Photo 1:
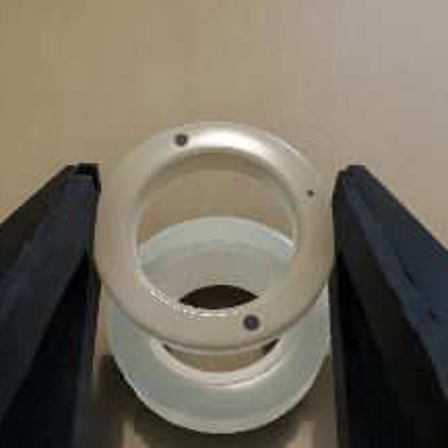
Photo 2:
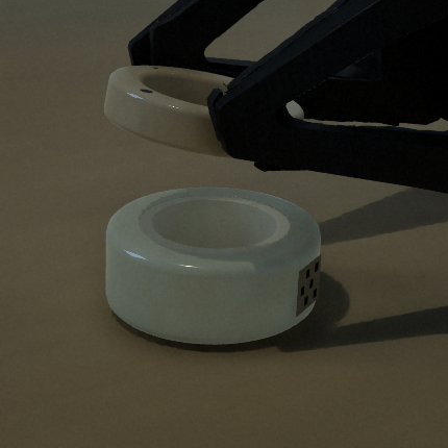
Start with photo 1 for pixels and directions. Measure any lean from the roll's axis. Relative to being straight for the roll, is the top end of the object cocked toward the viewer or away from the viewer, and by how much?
Toward the viewer, 10.0°
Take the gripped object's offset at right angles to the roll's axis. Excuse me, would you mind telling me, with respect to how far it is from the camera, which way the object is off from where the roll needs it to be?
Too far from the camera
